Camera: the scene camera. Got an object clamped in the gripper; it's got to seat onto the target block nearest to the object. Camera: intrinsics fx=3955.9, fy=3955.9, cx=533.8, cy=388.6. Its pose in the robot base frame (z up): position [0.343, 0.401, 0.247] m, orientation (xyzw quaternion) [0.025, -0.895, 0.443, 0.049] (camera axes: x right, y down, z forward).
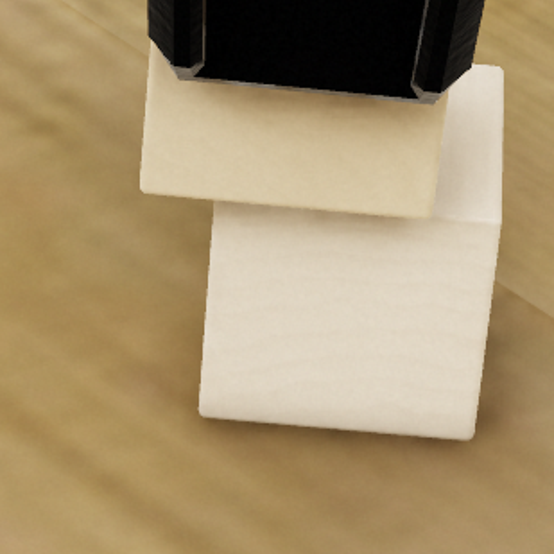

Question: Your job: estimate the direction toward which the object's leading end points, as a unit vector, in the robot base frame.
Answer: [0.01, -0.02, -1.00]
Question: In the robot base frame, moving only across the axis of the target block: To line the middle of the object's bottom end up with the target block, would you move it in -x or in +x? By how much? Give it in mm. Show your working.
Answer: Move right ≈ 7.2 mm, along [-1.00, 0.01, 0.00]
Move away from the camera ≈ 6.2 mm, along [-0.01, -1.00, 0.00]
x: 7.2 × -1.0 + 6.2 × -0.01 = -7.3 mm
Answer: -x, 7.3 mm
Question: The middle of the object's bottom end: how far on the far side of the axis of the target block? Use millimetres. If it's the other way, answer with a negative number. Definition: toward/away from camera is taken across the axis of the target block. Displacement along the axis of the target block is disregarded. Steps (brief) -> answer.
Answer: Leading end at (290, 126), target block at (364, 126)
Gap along the axis ≈ 3.2 mm
Pushed straight on, it lands at (288, 153)
Its miss has a component of 34.7 px toward the camera
Scale that way ≈ 5.62 px/mm
Offset = 34.7 / 5.62 = 6.2 mm
Answer: -6.2
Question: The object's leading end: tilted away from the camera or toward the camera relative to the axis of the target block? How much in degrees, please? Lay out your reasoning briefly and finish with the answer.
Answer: If it were straight, the object would be seen about 56° from end-on
It's seen about 55° from end-on
Its tail end leans 56 - 55 = 1° toward the camera, so its leading end points away from the camera
Answer: Away, 1°
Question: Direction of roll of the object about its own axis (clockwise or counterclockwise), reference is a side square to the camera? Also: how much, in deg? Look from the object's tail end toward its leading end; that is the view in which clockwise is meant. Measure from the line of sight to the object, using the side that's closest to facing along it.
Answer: Counterclockwise, 2°
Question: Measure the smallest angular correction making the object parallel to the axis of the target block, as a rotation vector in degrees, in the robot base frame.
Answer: [1, 1, 0]
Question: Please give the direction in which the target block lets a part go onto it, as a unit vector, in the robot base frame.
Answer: [0.00, 0.00, -1.00]
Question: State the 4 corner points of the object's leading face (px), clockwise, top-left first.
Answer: (156, 34), (433, 61), (431, 223), (138, 196)
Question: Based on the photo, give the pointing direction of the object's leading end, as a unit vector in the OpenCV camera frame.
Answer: [-0.13, 0.78, 0.61]
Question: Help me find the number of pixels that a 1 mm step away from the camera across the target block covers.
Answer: 5.5
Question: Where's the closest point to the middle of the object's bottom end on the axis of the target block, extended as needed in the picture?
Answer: (366, 99)
